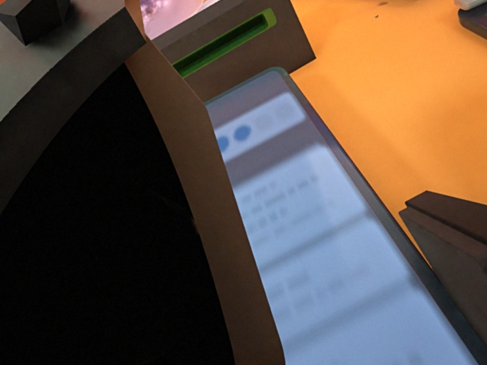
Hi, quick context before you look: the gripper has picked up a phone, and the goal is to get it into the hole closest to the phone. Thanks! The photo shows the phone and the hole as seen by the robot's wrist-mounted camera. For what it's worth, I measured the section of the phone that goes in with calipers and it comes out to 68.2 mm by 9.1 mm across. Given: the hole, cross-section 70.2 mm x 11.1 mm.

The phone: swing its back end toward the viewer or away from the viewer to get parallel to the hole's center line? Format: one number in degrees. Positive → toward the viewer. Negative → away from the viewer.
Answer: 0

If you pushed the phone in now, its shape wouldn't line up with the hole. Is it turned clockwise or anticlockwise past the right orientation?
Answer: It's turned clockwise past it.

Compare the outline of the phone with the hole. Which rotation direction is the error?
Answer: Clockwise

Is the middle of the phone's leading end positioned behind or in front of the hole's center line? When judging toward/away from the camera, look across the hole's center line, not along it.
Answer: behind

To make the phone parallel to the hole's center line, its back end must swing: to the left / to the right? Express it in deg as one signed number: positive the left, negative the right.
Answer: 0

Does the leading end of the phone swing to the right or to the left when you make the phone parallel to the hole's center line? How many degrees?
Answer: 0 degrees

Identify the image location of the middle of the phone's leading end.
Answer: (229, 94)

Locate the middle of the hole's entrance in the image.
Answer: (217, 47)

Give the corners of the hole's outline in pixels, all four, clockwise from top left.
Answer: (164, 69), (262, 12), (269, 26), (174, 82)

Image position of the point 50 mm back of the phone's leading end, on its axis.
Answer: (253, 163)

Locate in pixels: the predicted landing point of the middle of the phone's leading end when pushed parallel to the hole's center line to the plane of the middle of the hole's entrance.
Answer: (220, 69)

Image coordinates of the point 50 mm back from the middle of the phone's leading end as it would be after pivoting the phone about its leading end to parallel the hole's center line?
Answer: (254, 163)
